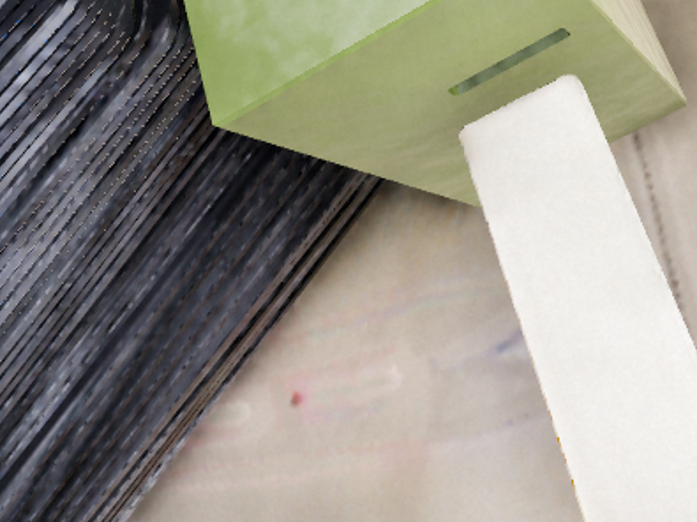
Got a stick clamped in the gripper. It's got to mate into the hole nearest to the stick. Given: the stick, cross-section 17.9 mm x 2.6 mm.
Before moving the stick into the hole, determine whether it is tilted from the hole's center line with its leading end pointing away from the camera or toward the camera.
Away
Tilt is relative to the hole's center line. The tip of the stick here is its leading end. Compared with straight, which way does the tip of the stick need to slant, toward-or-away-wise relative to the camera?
Toward the camera
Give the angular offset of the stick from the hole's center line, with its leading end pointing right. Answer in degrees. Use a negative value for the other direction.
0.1
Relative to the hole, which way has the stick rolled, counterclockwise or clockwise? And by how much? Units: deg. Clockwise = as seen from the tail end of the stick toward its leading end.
Clockwise, 4.5°
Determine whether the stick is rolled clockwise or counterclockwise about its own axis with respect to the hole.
Clockwise
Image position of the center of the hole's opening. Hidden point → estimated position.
(508, 63)
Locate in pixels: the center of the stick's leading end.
(517, 103)
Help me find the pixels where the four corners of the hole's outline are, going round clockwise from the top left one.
(445, 90), (563, 27), (571, 35), (456, 96)
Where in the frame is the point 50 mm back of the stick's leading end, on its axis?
(659, 480)
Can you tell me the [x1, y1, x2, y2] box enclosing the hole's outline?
[445, 27, 571, 96]
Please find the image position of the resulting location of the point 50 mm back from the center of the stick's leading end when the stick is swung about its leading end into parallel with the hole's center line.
(661, 482)
